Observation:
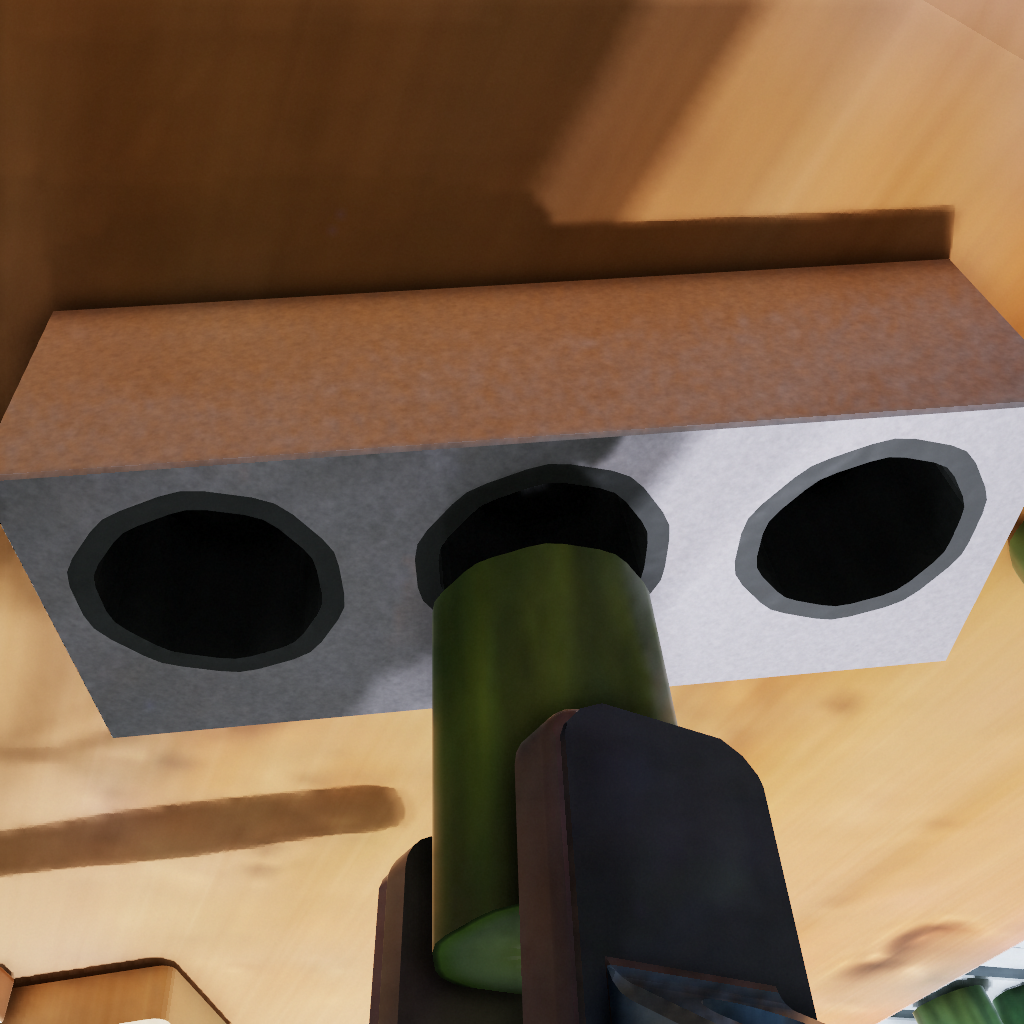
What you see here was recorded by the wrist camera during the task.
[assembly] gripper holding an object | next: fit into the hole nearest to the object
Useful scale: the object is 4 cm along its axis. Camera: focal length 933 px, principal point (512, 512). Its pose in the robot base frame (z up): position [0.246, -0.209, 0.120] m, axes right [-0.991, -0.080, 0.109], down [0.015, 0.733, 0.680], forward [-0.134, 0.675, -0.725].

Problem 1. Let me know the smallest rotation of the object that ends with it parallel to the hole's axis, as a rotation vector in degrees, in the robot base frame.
[2, -3, 0]
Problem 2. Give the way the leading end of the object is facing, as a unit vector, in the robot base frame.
[-0.05, -0.04, -1.00]
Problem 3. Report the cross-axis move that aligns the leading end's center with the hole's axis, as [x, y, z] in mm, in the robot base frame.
[-1.6, -0.1, 0.0]
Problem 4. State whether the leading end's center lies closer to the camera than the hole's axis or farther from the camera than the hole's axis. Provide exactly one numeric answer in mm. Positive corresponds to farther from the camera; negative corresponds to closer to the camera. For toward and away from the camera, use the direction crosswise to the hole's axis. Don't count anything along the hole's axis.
-0.2
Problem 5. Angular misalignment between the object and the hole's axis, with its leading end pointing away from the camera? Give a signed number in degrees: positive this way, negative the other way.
-1
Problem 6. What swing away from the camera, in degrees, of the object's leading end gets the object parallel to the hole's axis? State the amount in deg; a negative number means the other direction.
1
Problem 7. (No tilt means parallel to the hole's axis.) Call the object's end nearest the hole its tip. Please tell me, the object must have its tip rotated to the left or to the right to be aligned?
To the left.
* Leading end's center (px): (543, 618)
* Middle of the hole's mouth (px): (545, 563)
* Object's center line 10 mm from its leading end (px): (550, 686)
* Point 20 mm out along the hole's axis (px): (569, 687)
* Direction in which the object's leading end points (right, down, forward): [-0.06, -0.71, 0.71]
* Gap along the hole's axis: 9.4 mm
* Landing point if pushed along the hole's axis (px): (533, 564)
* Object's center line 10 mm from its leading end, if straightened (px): (554, 684)
